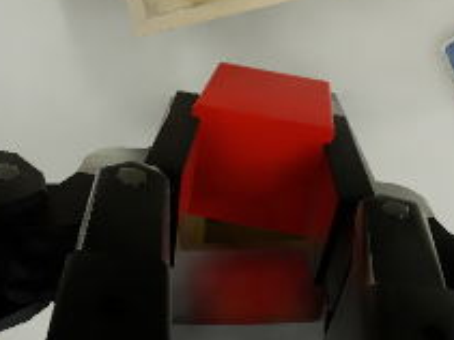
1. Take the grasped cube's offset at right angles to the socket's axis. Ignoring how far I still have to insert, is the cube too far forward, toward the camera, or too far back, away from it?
It's too far forward.

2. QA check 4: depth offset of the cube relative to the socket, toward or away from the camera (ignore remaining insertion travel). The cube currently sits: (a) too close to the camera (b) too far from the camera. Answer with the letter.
a

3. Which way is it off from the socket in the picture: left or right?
Left

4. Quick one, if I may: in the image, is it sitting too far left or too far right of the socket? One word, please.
left

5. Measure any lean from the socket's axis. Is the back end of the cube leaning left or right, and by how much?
Right, 10°

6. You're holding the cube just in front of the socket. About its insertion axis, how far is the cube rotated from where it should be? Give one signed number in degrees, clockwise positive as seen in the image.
+7°

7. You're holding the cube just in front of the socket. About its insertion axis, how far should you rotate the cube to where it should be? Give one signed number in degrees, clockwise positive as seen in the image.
-7°

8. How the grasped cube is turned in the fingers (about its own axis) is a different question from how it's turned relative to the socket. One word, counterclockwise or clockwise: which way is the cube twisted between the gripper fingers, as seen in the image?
clockwise

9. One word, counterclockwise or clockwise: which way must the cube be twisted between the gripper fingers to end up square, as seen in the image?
counterclockwise
